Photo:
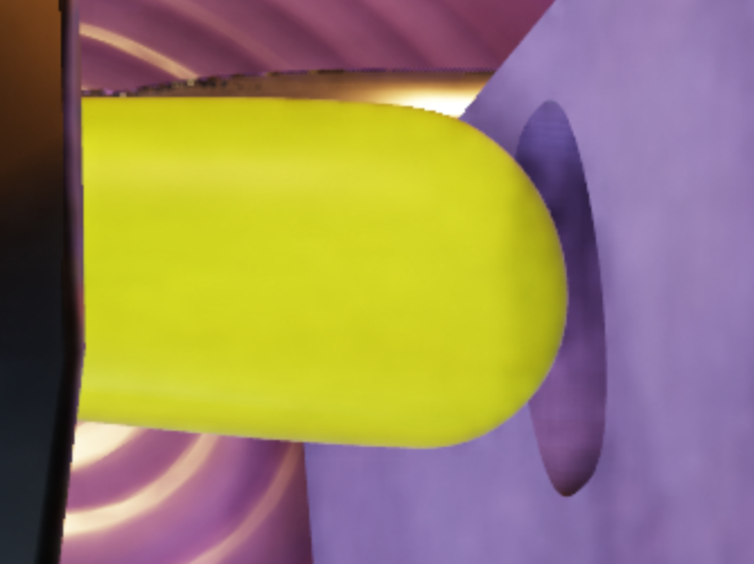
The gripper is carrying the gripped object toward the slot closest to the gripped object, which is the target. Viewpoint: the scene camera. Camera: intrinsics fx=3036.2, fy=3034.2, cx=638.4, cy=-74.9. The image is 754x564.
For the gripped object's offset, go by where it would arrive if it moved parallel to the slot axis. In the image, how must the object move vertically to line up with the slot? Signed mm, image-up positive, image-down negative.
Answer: -0.9 mm

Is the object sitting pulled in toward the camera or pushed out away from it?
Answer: Pulled in toward the camera, 3.6 mm.
